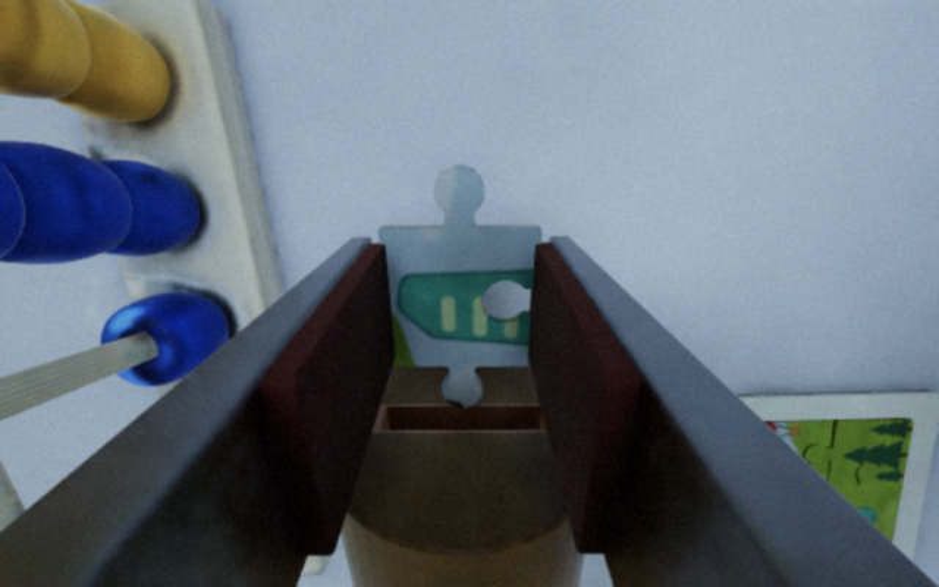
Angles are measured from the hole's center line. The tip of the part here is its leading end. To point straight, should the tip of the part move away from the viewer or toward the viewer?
away
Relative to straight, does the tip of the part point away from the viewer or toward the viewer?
toward
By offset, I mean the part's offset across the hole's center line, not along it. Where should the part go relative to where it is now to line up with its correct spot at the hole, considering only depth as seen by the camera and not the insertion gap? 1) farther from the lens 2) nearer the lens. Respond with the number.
2
